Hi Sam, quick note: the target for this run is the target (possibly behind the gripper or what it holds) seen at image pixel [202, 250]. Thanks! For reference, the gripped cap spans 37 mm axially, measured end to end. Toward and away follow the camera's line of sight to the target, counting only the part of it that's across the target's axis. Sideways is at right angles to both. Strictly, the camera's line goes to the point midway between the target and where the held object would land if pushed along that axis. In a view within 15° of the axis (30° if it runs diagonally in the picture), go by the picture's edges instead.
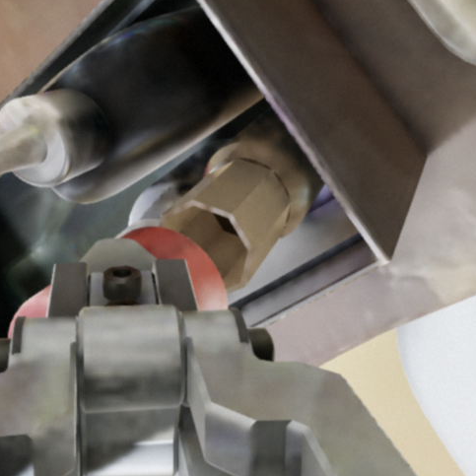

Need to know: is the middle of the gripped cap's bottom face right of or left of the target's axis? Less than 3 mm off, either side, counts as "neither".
neither
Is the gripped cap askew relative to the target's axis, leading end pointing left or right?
right
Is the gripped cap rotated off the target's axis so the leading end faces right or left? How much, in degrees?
5 degrees right
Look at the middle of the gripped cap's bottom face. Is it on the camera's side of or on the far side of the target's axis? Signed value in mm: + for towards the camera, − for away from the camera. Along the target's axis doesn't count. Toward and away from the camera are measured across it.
-4
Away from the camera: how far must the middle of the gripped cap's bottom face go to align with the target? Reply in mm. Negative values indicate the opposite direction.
-4
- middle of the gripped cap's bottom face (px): (165, 290)
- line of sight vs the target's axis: 34 degrees
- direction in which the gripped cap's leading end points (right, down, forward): [0.50, -0.23, 0.84]
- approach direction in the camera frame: [0.43, -0.30, 0.85]
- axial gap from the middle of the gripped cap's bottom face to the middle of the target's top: 17 mm
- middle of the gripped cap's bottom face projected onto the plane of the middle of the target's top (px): (193, 259)
